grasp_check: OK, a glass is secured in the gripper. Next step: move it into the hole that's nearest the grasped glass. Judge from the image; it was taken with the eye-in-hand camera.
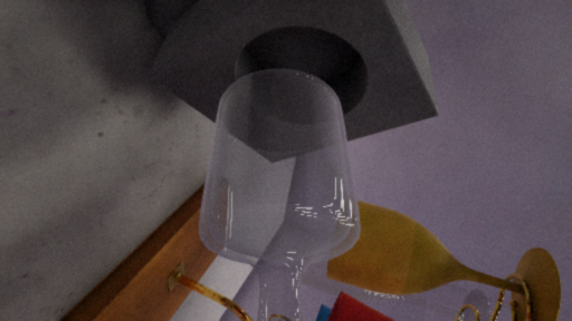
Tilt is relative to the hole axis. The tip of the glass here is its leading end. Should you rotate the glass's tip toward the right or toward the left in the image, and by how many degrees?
Toward the right, 6.2°
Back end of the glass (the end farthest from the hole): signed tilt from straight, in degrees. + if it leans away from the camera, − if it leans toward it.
-6.1°
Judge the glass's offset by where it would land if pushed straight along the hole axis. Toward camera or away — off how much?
9.7 mm away from the camera.
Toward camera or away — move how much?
9.7 mm toward the camera.
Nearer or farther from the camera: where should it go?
nearer
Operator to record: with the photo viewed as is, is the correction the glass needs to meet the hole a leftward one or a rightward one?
Rightward
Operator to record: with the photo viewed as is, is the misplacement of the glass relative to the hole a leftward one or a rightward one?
Leftward
